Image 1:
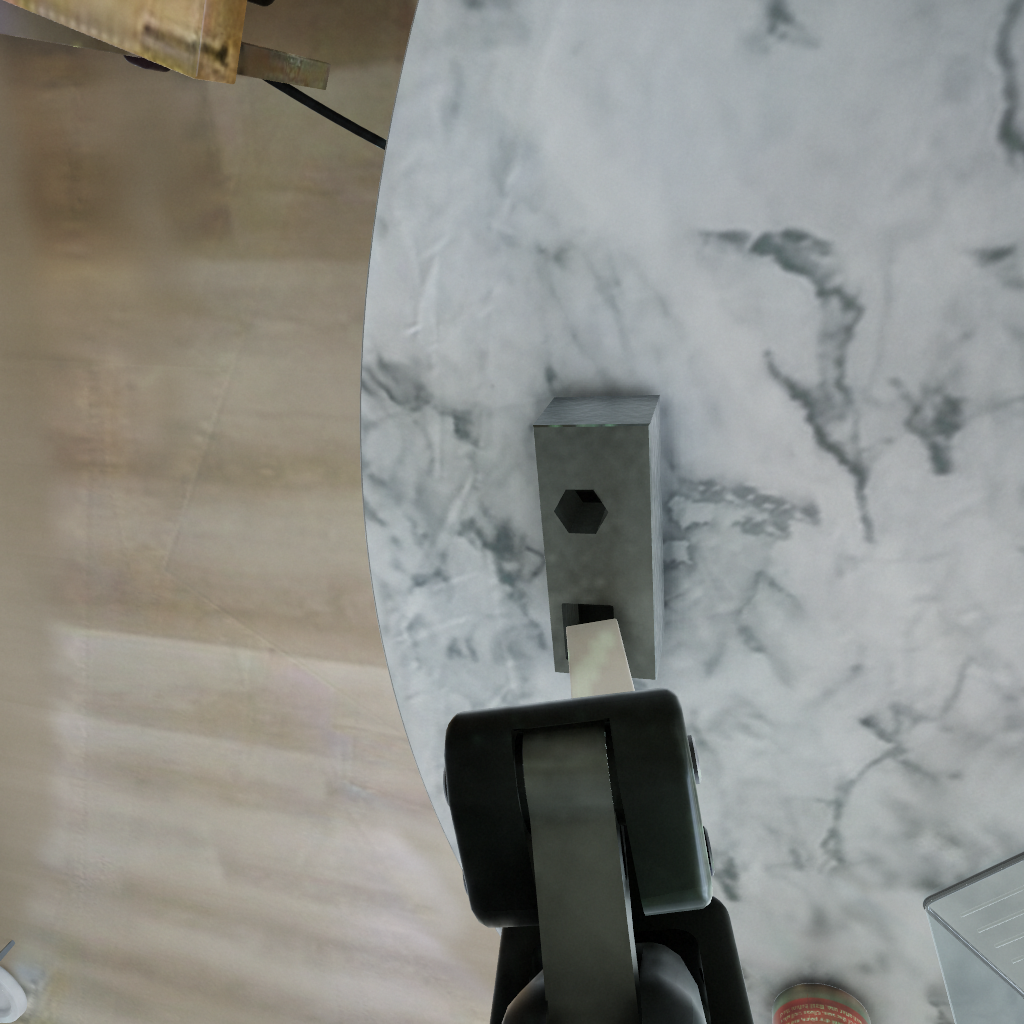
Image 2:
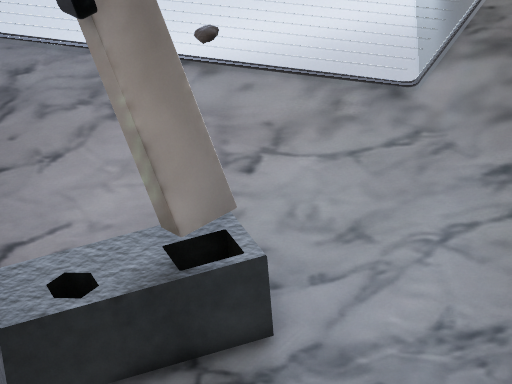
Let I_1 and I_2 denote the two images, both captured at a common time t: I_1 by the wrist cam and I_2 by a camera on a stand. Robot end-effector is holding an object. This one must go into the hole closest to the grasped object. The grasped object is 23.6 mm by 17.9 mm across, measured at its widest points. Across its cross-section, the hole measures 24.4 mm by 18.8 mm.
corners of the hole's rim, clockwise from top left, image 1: (561, 602), (613, 605), (616, 663), (566, 659)
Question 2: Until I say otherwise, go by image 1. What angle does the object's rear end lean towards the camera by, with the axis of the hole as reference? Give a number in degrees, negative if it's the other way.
15
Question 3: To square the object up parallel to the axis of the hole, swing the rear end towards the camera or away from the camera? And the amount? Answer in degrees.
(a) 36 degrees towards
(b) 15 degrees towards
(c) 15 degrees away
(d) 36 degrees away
c
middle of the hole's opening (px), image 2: (203, 249)
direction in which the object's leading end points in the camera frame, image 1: [0.04, -0.21, 0.98]
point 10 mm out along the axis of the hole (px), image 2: (200, 225)
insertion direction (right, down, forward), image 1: [0.26, -0.40, 0.88]
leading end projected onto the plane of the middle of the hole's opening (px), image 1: (601, 637)
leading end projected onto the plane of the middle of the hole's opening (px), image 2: (202, 243)
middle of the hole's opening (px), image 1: (589, 633)
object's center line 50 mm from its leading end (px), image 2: (149, 91)
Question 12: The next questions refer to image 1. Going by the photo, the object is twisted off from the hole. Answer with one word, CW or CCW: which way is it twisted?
CCW
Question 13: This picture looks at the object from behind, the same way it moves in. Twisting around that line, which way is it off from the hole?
Counterclockwise.
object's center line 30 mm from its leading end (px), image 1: (602, 690)
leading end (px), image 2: (199, 218)
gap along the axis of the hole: 10.2 mm
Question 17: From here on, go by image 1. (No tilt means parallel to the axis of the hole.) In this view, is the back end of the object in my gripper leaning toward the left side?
No
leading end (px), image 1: (596, 653)
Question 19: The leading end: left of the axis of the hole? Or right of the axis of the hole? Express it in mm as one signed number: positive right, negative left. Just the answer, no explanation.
4.6
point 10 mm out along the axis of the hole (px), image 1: (584, 648)
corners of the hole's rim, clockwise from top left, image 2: (161, 246), (225, 228), (244, 253), (179, 271)
